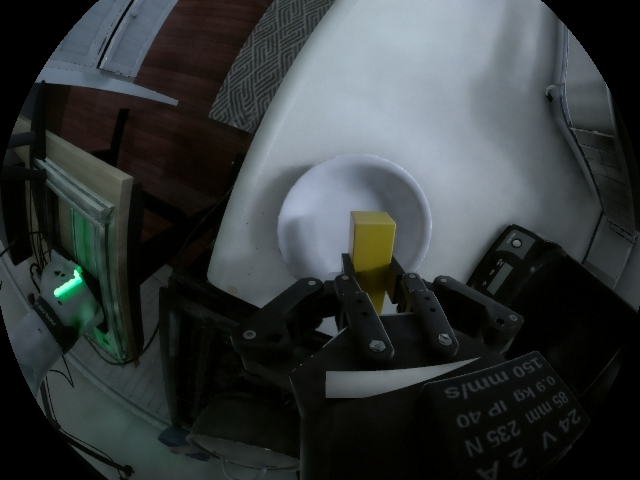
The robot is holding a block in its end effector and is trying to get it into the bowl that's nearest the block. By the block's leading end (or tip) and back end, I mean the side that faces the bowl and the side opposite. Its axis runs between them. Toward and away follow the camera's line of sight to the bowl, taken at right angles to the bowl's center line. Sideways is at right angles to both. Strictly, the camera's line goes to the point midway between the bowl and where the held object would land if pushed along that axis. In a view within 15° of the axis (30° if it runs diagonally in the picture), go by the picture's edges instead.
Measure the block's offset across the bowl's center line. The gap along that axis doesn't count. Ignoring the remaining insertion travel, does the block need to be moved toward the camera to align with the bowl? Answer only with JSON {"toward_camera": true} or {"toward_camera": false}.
{"toward_camera": true}
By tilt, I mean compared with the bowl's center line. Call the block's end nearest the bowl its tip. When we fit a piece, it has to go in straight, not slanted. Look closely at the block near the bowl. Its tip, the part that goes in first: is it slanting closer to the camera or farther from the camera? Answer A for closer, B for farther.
A
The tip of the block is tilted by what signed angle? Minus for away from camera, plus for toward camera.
+3°
